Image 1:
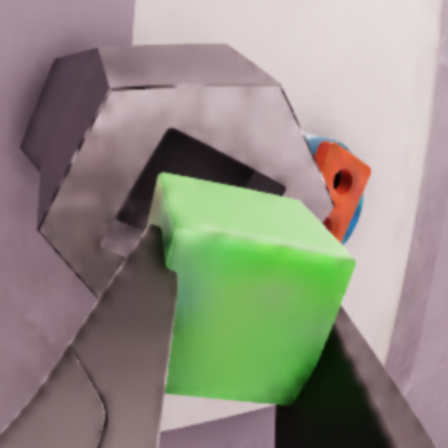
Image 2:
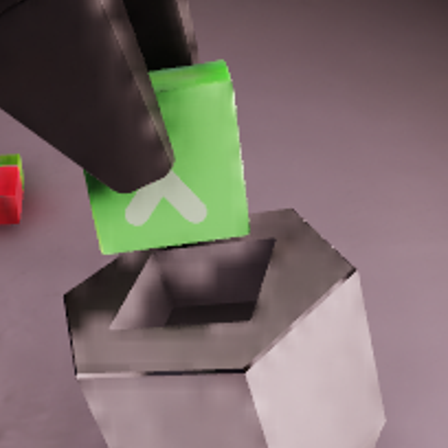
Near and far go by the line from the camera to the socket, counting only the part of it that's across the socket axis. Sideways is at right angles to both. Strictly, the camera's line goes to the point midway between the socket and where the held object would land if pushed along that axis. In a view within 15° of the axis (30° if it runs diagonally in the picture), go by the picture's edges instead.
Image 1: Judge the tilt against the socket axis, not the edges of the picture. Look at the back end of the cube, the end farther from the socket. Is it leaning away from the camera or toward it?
Toward it

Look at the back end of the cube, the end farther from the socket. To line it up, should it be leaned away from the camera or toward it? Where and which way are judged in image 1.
Away

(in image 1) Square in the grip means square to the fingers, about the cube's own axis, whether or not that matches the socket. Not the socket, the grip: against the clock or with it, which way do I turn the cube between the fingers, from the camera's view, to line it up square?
with

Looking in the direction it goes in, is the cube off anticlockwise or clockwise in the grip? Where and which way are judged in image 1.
anticlockwise

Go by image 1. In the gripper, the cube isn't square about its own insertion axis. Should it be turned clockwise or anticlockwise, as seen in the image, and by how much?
clockwise, 13°

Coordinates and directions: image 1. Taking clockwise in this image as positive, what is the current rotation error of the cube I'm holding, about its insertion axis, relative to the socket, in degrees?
-17°
